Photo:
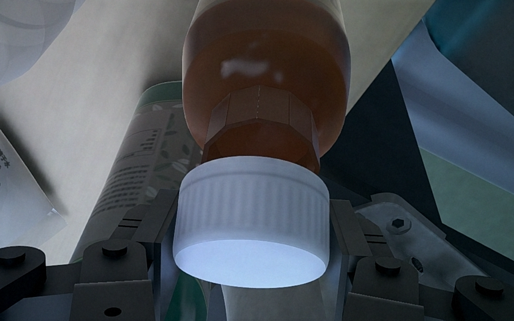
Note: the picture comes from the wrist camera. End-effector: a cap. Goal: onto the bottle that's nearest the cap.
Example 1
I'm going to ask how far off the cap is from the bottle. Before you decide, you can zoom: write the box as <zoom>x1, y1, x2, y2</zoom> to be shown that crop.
<zoom>110, 61, 370, 321</zoom>
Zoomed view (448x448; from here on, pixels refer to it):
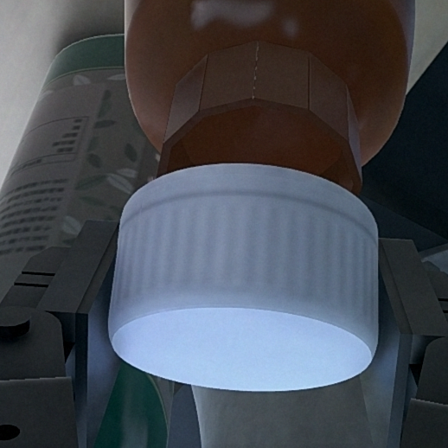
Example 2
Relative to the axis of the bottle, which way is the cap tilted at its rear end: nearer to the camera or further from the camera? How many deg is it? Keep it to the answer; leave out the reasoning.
Further, 24°
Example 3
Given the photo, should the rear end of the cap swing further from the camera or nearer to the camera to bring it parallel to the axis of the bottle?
Nearer
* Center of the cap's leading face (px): [249, 221]
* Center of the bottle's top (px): [257, 185]
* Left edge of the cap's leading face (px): [123, 213]
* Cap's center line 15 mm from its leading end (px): [243, 315]
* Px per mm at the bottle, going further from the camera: 4.9
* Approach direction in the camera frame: [0.05, -0.60, 0.80]
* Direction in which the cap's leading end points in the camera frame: [0.05, -0.88, 0.48]
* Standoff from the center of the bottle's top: 9.4 mm
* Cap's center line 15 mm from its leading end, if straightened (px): [244, 290]
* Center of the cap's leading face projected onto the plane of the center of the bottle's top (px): [252, 184]
